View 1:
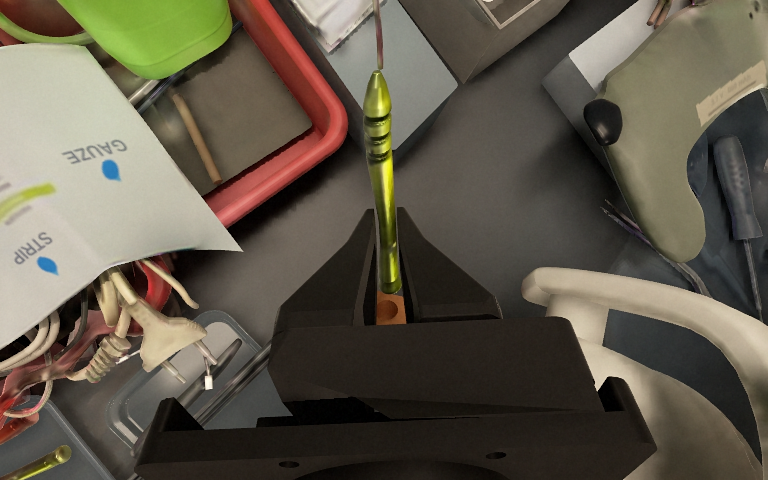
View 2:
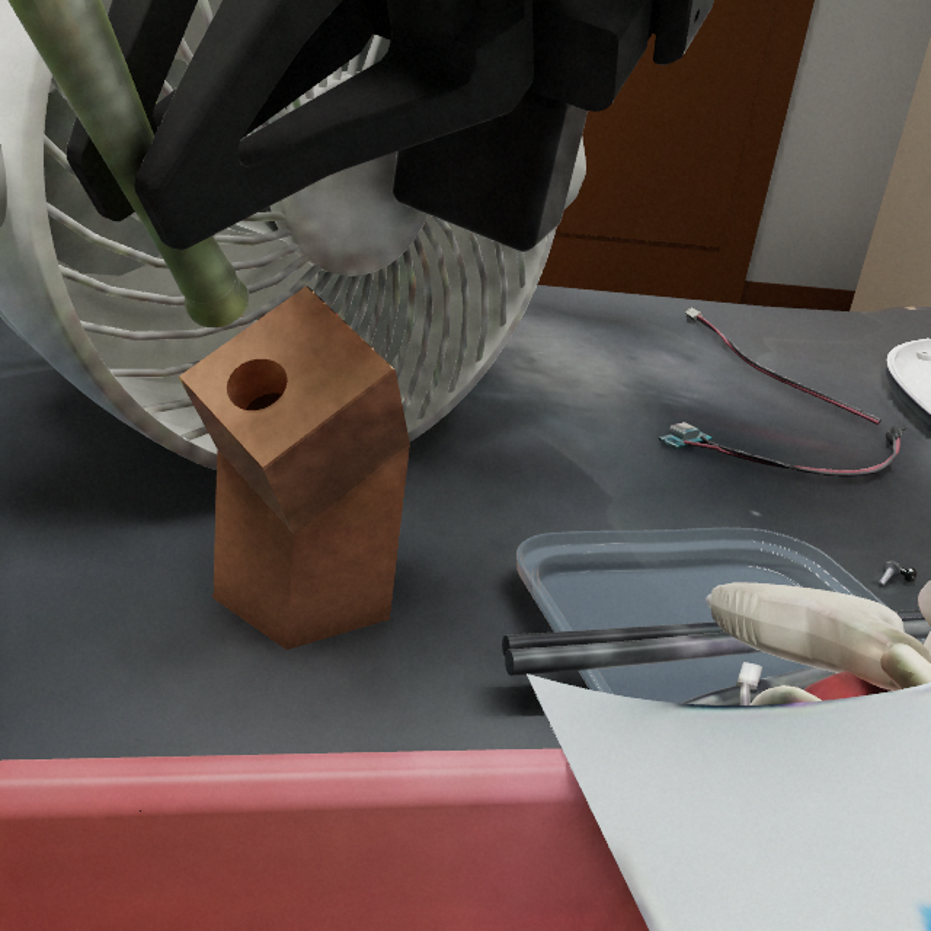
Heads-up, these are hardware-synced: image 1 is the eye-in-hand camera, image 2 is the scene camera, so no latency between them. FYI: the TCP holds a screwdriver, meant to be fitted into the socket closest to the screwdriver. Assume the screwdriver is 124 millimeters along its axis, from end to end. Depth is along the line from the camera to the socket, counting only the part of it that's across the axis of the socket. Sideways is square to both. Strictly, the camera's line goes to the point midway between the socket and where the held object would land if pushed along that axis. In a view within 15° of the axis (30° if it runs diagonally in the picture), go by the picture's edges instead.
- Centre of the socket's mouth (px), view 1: (386, 309)
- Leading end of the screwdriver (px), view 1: (390, 286)
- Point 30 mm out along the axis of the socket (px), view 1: (382, 273)
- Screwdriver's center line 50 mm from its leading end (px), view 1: (382, 201)
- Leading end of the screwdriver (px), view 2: (221, 306)
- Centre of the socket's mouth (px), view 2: (257, 384)
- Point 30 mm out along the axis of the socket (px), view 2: (217, 289)
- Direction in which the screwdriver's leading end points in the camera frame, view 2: [0.07, 0.40, 0.91]
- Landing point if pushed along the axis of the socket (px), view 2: (249, 372)
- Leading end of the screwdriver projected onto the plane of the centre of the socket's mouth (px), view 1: (391, 312)
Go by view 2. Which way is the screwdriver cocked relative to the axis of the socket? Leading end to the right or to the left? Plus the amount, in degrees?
Right, 2.9 deg
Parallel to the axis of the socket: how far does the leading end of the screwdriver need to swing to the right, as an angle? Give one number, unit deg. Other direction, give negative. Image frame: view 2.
-2.9
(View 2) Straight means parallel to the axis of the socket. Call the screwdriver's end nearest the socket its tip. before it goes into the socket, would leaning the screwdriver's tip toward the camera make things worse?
no
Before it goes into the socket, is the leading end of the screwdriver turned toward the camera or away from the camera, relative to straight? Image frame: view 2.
away
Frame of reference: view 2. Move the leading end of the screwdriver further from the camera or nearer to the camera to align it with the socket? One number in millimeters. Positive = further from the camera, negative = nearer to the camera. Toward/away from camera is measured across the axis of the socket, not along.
-3.2
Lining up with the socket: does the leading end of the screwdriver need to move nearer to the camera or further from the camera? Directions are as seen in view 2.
Nearer
